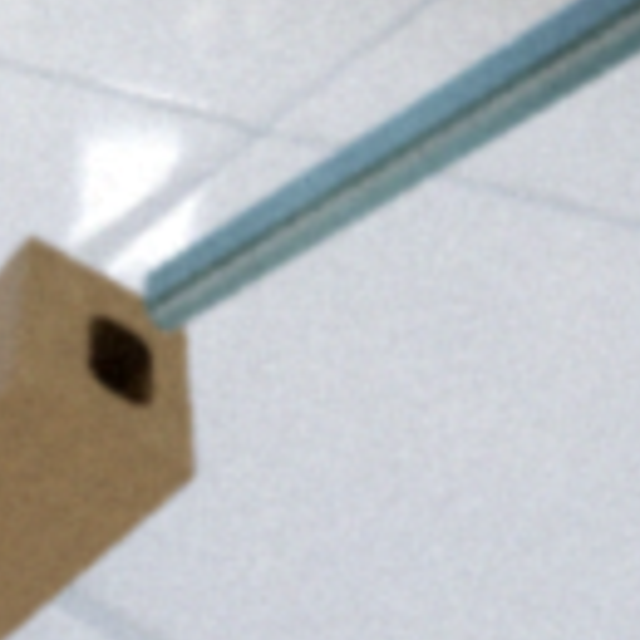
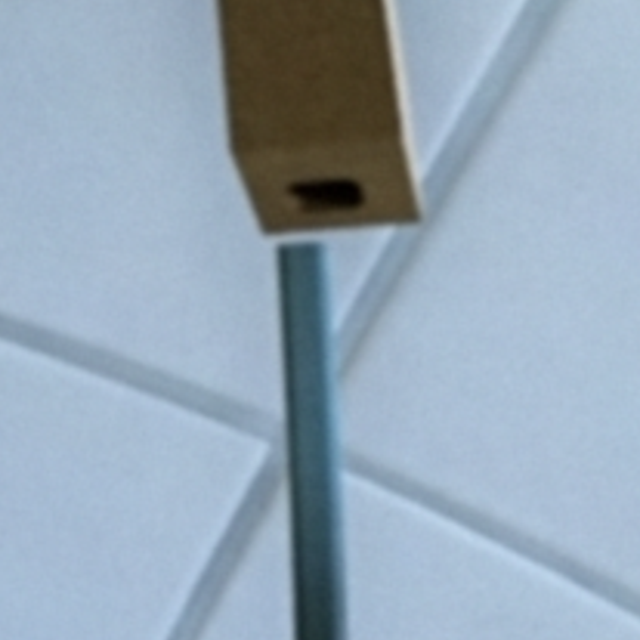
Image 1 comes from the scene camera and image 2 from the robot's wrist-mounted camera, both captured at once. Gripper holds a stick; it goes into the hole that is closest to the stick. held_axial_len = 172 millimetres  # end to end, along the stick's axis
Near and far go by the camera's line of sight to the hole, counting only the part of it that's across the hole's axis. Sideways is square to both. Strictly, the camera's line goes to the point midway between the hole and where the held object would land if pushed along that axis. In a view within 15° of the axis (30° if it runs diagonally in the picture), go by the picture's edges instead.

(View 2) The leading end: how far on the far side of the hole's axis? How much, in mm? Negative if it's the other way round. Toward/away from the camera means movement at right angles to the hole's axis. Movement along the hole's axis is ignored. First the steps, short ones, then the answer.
View 2: leading end at (302, 247), hole at (323, 196)
View 1: leading end at (158, 301), hole at (121, 360)
Let g be the gap along the axis, d the offset away from view 2's camera, and s the offset to the right in view 2
s ≈ -2.2 mm
In view 2 it looks 4.6 mm out along the axis: 0.81 g + 0.58 d = 4.6
In view 1 it looks -0.9 mm across the axis (down is positive): 0.93 d - 0.37 s = -0.9
Solving: g = 7.0 mm, d = -1.8 mm
Answer: -1.8
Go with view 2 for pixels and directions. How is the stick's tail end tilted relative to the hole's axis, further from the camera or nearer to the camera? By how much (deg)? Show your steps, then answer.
Leading end at (302, 247)
30 mm back along its center line: (318, 571)
If it were straight, that would be at (323, 548)
The difference has a component of 30.2 px further from the camera
At about 4.76 px/mm, that's 30.2 / 4.76 = 6.3 mm
Its tail end leans asin(6.3 / 30) = 12° that way, so its leading end points nearer to the camera
Answer: further, 12°
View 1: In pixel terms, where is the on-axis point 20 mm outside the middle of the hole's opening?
(320, 160)
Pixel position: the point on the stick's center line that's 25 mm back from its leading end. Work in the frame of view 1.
(529, 73)
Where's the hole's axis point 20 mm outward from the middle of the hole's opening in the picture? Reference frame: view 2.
(339, 380)
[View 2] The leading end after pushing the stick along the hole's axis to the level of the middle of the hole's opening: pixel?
(297, 185)
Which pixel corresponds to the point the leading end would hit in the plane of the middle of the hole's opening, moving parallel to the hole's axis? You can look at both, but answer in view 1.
(94, 366)
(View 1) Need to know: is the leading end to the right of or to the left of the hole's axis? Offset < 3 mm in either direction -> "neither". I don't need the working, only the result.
neither
